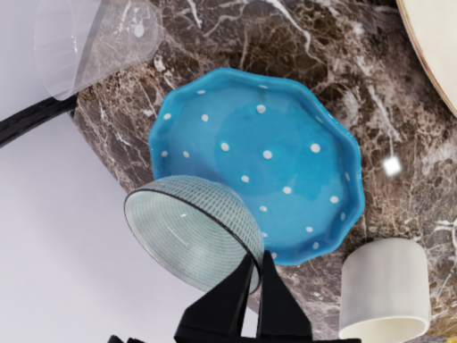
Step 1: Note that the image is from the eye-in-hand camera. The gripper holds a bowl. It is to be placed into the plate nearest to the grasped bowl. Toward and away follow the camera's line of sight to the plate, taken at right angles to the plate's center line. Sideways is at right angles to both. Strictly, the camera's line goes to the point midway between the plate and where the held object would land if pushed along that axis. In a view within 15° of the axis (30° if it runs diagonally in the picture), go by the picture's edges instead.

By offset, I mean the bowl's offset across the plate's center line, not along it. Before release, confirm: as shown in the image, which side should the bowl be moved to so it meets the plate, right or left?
Right

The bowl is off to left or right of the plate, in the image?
Left

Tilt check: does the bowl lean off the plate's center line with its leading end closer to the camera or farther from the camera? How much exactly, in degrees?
Closer, 1 deg

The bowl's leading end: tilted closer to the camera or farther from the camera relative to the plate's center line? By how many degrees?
Closer, 1 deg

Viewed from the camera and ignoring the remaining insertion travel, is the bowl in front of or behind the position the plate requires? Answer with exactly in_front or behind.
behind

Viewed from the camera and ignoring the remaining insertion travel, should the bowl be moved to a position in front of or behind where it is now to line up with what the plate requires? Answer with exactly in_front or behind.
in_front
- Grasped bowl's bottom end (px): (221, 203)
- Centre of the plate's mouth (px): (240, 193)
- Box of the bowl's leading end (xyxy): [197, 181, 246, 222]
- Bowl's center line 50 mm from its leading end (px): (190, 245)
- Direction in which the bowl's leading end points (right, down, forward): [0.42, -0.52, 0.74]
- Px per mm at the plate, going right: 1.2
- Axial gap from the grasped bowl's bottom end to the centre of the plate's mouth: 7.9 mm
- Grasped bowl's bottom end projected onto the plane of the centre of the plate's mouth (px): (225, 197)
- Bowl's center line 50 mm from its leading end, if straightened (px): (190, 245)
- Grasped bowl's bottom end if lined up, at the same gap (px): (236, 198)
